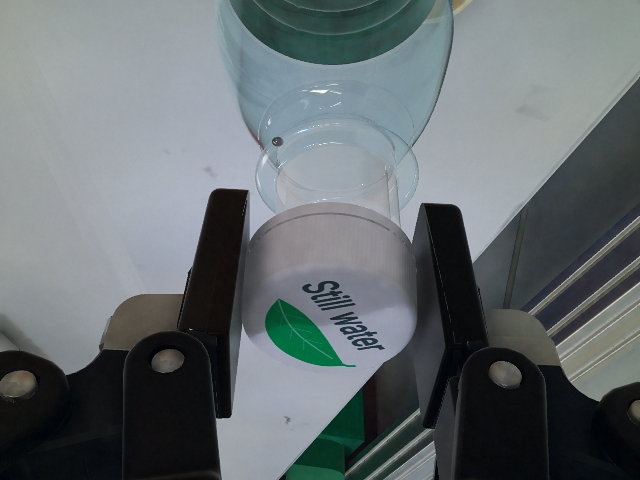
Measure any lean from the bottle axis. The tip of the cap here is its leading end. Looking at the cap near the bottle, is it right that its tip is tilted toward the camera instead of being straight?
No
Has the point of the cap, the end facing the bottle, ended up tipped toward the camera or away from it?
Away from it
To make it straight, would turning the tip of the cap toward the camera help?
Yes
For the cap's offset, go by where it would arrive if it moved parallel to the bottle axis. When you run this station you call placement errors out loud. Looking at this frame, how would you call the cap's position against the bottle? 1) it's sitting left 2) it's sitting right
1
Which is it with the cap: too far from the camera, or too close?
Too close to the camera, 1 mm.
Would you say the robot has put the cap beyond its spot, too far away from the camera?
No
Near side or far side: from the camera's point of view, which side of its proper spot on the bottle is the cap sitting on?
Near side
